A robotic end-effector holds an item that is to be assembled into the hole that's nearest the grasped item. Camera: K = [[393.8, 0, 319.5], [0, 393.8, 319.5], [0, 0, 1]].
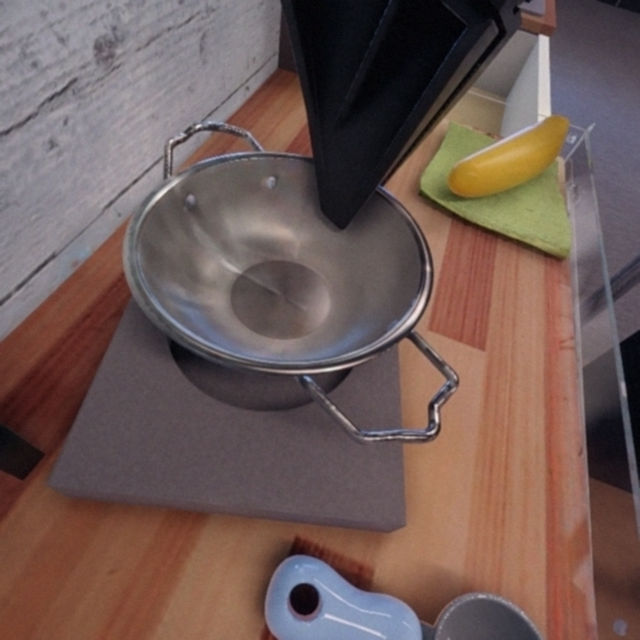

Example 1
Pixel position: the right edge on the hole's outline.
[363, 328]

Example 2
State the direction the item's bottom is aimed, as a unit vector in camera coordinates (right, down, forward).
[-0.15, 0.58, 0.80]

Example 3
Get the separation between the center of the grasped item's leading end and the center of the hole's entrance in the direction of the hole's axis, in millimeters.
14.7

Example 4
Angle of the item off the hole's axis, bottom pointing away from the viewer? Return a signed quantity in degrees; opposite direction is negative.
-1

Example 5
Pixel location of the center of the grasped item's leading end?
[281, 298]

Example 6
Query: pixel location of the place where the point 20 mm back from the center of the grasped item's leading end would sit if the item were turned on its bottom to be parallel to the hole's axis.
[285, 262]

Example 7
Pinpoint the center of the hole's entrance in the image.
[268, 318]

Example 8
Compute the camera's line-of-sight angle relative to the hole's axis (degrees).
35

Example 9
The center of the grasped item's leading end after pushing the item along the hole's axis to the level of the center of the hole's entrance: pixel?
[278, 319]

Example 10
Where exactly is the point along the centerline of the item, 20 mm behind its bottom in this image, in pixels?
[285, 261]
